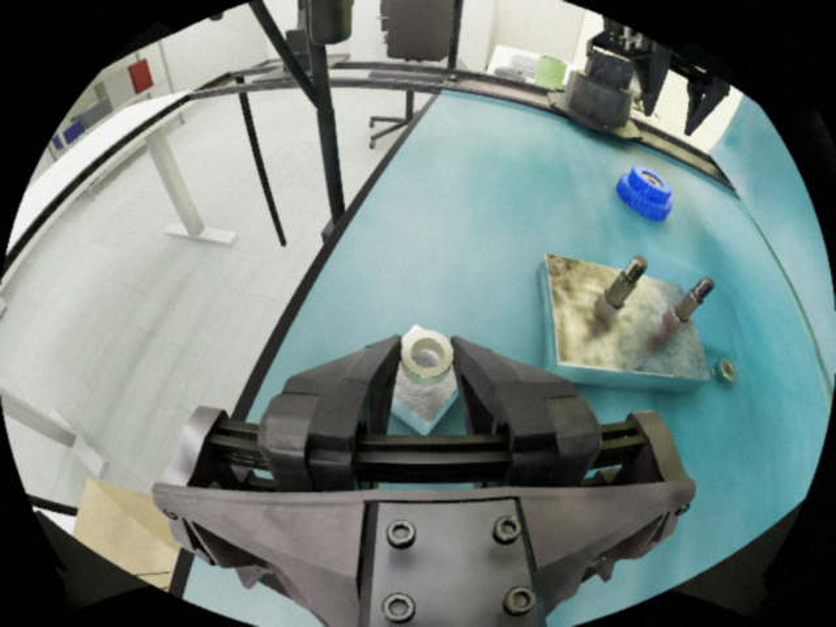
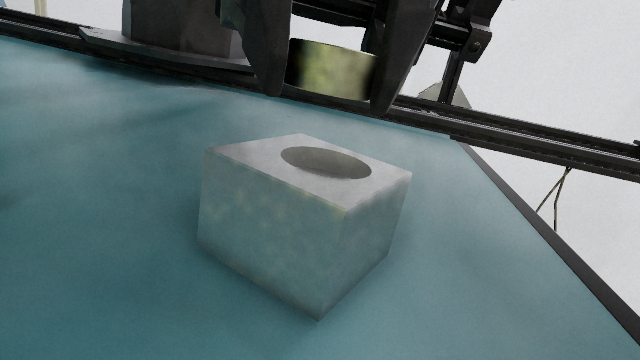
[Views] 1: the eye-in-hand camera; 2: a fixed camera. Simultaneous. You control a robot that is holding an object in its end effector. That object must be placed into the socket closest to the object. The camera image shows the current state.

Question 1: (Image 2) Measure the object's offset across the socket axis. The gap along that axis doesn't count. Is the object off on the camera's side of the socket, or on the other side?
the other side
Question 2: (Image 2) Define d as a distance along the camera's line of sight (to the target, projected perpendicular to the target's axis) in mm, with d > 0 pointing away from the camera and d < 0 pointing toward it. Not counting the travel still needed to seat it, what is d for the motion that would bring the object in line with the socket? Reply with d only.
-4
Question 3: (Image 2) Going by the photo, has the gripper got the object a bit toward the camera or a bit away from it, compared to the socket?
A bit away from the camera, 4 mm.
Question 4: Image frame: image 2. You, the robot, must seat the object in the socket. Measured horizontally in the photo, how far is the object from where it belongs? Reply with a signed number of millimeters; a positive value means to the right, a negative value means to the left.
-4 mm
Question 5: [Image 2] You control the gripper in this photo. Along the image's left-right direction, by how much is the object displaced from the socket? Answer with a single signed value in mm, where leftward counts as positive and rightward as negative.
+4 mm
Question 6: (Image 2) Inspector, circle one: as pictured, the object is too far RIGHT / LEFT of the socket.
Left
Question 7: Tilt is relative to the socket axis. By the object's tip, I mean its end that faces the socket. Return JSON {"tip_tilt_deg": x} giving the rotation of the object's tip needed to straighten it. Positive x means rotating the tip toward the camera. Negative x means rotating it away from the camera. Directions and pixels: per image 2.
{"tip_tilt_deg": -2}
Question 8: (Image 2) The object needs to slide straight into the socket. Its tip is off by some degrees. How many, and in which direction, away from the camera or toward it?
2 degrees, toward the camera.
